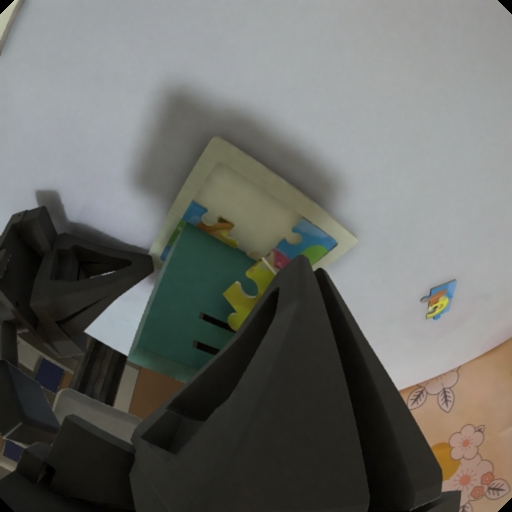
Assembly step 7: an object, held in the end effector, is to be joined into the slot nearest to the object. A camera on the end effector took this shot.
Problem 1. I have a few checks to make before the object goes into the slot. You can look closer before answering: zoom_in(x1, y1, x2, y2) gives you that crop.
zoom_in(170, 290, 270, 390)
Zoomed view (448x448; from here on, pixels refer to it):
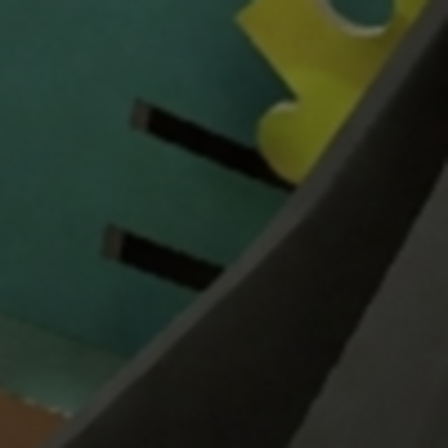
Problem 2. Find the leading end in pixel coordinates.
x=275, y=161
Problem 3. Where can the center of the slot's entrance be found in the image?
x=270, y=170
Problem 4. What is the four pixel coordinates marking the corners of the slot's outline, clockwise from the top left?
x=151, y=105, x=383, y=202, x=381, y=228, x=145, y=131
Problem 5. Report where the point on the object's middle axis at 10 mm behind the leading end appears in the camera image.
x=326, y=124
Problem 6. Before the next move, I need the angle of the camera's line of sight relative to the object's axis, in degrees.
41
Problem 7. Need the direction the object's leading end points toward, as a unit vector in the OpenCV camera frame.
[-0.60, 0.57, 0.56]
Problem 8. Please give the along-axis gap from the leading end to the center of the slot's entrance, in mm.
1.2
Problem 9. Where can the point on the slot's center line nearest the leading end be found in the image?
x=276, y=166
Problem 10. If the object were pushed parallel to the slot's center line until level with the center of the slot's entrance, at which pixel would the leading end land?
x=269, y=165
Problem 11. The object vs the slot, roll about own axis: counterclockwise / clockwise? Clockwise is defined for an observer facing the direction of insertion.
clockwise
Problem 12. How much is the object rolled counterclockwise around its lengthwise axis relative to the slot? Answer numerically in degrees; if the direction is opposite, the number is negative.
-34
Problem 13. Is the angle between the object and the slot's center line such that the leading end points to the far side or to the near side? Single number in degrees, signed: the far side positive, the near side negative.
-1
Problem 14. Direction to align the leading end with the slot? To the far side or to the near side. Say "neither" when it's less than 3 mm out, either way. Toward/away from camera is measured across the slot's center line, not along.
neither
